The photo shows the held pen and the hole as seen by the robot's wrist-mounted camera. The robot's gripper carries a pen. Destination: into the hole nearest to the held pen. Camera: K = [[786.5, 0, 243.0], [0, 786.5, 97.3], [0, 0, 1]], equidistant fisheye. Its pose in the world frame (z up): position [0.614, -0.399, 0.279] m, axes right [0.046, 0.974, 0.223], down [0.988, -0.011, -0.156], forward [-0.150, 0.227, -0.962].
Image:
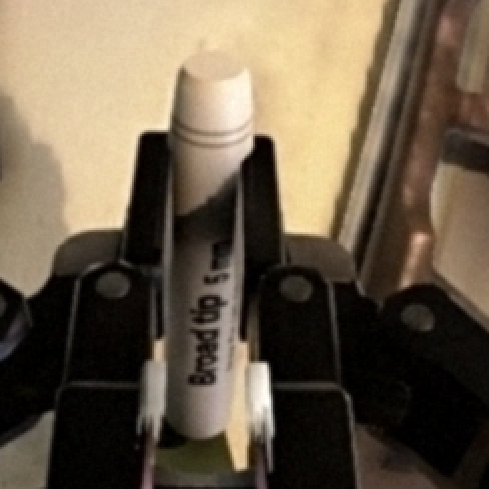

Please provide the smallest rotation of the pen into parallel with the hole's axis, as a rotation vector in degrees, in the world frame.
[-13, -17, -16]
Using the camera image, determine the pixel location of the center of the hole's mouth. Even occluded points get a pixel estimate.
(154, 426)
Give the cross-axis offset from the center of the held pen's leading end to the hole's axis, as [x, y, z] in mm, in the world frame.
[-2.6, -9.6, 1.6]
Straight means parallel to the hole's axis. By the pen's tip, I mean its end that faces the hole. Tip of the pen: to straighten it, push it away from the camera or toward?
Toward
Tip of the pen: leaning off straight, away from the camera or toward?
Away
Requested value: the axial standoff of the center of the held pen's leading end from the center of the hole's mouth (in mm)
7.0 mm
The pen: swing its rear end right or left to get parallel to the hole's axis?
Right
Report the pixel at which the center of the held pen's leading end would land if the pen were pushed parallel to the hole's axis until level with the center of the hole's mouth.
(190, 430)
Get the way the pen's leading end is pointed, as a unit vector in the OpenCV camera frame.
[-0.06, 0.84, 0.53]
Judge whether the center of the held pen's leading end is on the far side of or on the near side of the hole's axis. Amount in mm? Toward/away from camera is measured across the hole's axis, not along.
Far side, 4.0 mm
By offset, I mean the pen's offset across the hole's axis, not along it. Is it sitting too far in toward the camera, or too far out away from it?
Too far out away from it
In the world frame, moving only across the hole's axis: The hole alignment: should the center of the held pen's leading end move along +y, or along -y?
-y
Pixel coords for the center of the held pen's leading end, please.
(198, 411)
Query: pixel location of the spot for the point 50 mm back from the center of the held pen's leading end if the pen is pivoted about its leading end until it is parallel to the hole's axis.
(261, 250)
